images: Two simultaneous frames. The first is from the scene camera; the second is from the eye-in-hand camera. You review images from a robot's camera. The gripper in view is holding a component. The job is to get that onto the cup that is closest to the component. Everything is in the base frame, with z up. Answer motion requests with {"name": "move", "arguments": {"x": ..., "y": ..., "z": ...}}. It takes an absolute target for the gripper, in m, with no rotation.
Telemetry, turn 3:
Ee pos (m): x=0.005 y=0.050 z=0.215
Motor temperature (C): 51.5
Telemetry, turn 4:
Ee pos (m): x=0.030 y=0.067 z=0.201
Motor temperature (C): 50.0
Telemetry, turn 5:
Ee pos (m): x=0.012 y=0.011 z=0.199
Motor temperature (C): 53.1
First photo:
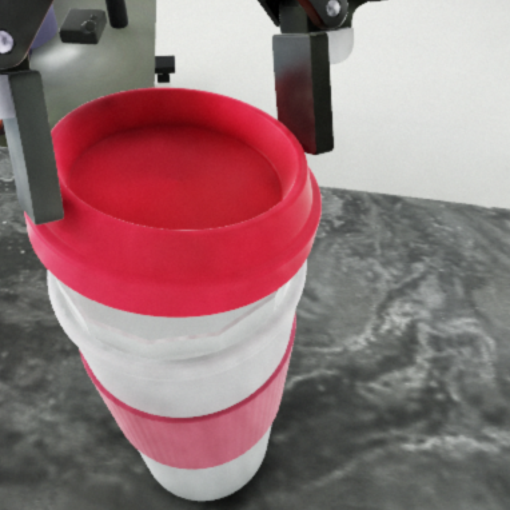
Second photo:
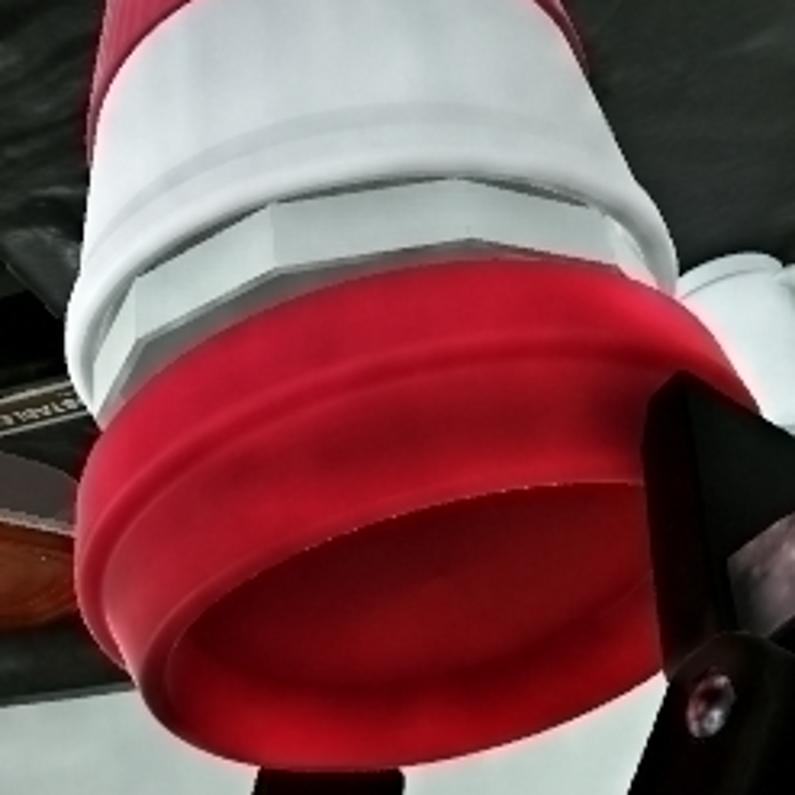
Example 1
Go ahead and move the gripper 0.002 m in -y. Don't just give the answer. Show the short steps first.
Now at x=0.012 y=0.011 z=0.199
Move by x=0.000 y=-0.002 z=0.000
x: 0.012 + 0.000 = 0.012
y: 0.011 - 0.002 = 0.009
z: 0.199 + 0.000 = 0.199
Answer: {"name": "move", "arguments": {"x": 0.012, "y": 0.009, "z": 0.199}}
